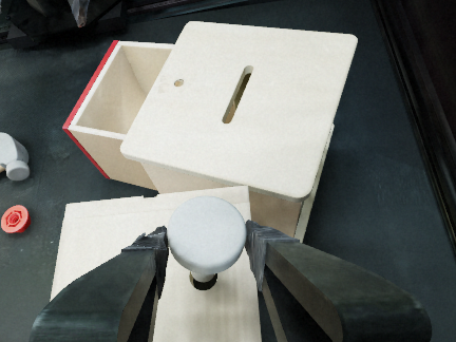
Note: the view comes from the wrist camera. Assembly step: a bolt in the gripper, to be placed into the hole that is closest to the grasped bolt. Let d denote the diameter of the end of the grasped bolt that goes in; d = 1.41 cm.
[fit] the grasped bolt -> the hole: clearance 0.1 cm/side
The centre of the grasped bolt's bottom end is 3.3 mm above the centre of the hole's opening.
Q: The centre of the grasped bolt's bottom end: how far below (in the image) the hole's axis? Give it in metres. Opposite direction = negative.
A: -0.0024

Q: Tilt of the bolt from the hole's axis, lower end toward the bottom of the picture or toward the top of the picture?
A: down

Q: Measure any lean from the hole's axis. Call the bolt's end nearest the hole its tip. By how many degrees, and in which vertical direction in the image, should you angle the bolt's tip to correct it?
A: 4° up

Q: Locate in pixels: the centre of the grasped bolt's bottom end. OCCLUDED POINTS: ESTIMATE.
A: (203, 270)

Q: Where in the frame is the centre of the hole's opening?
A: (203, 276)

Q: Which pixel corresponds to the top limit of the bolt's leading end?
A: (202, 259)

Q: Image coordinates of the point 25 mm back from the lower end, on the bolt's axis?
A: (204, 254)

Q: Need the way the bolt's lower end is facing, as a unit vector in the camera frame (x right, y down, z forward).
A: [0.02, 0.46, 0.89]

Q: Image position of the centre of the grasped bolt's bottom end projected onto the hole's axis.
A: (202, 274)
